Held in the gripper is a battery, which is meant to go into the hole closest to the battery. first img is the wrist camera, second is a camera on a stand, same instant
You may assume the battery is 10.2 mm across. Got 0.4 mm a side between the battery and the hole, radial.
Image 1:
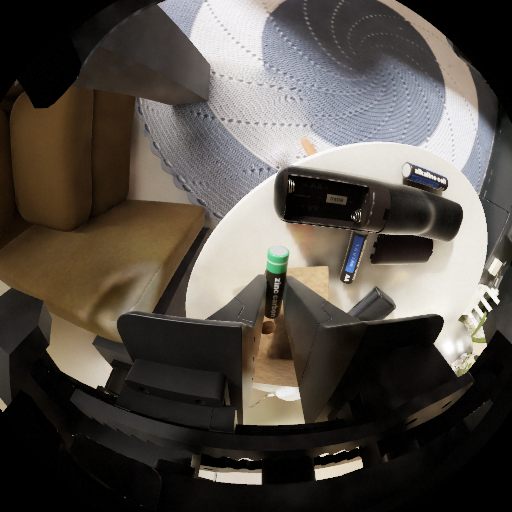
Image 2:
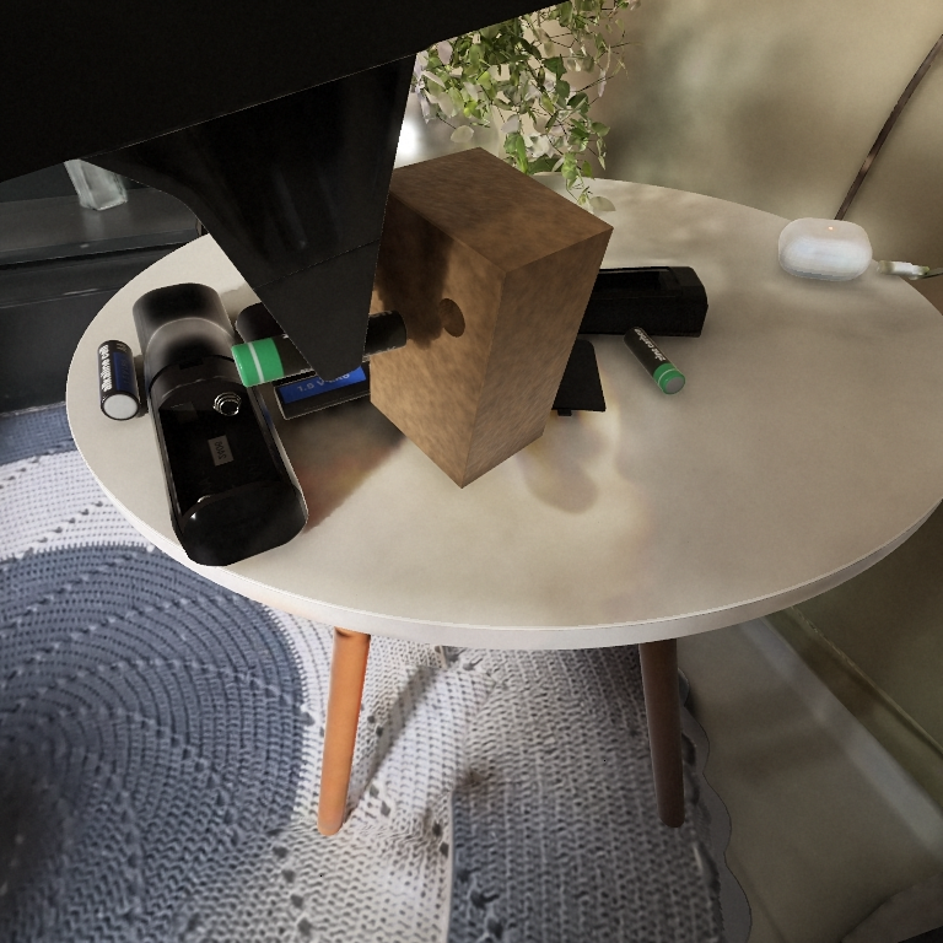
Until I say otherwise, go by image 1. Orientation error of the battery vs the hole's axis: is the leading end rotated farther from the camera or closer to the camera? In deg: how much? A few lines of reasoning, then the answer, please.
Leading end at (271, 313)
30 mm back along its center line: (276, 274)
If it were straight, that would be at (260, 274)
The difference has a component of 2.7 px closer to the camera
At about 1.19 px/mm, that's 2.7 / 1.19 = 2.3 mm
Its tail end leans asin(2.3 / 30) = 4° that way, so its leading end points farther from the camera
Answer: 4° farther
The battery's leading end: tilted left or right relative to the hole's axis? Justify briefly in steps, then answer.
Leading end at (271, 313)
30 mm back along its center line: (276, 274)
If it were straight, that would be at (260, 274)
The difference has a component of 14.6 px right
At about 2.0 px/mm, that's 14.6 / 2.0 = 7.3 mm
Its tail end leans asin(7.3 / 30) = 14° that way, so its leading end points left
Answer: Left
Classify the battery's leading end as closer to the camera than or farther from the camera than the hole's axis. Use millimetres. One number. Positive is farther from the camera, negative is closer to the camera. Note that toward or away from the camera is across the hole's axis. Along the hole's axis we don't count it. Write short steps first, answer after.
Image 1: leading end at (271, 313), hole at (267, 327)
Image 2: leading end at (404, 327), hole at (451, 318)
Let g be the gap along the axis, d the offset away from image 1's camera, and s the offset to the right in image 1
s ≈ 4.6 mm
In image 1 it looks 7.1 mm out along the axis: 0.63 g + 0.77 d - 0.02 s = 7.1
In image 2 it looks -3.0 mm across the axis (down is positive): 0.93 d - 0.38 s = -3.0
Solving: g = 13.1 mm, d = -1.3 mm
Answer: -1.3
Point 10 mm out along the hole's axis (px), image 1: (264, 317)
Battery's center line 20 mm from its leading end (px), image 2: (333, 344)
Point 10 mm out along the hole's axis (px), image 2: (424, 330)
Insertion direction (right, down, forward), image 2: [0.73, -0.47, 0.50]
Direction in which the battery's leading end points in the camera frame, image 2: [0.88, -0.32, 0.36]
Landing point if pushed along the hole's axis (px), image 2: (440, 311)
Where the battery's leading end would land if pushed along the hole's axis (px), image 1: (274, 327)
